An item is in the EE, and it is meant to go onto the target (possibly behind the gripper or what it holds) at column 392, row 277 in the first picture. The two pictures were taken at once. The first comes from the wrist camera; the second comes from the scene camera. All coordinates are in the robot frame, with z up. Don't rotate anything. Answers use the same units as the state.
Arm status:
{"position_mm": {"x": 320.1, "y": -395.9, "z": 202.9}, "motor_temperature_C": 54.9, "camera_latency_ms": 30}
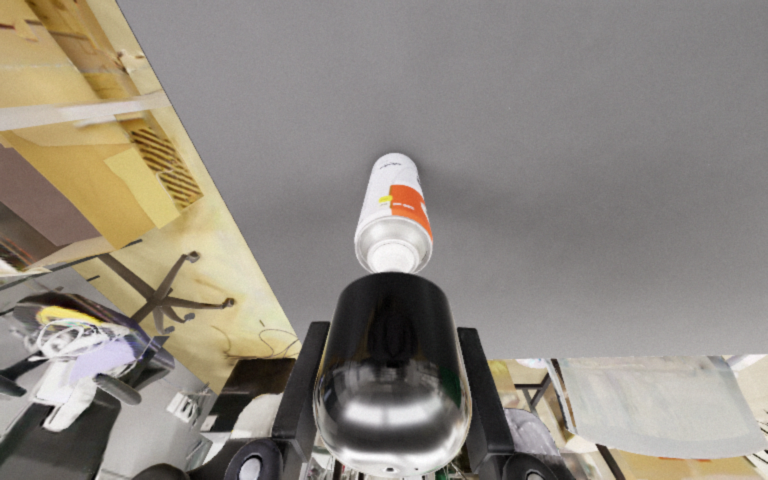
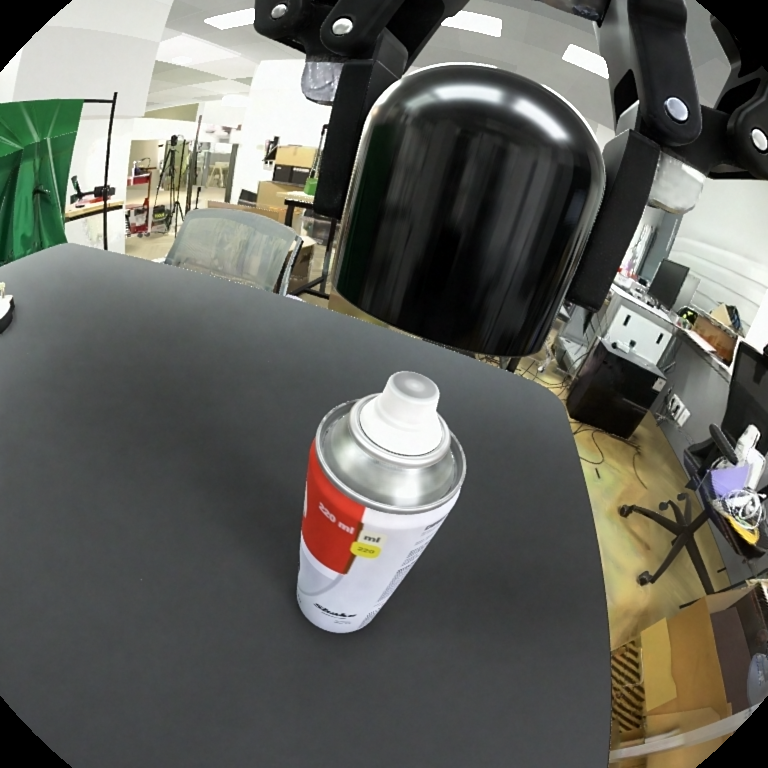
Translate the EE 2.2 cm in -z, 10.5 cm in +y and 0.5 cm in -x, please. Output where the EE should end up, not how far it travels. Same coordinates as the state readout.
{"x": 315.1, "y": -290.9, "z": 180.9}

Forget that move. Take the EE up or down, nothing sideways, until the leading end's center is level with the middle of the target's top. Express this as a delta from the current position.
{"x": 0.0, "y": 0.0, "z": -26.9}

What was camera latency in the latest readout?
30 ms
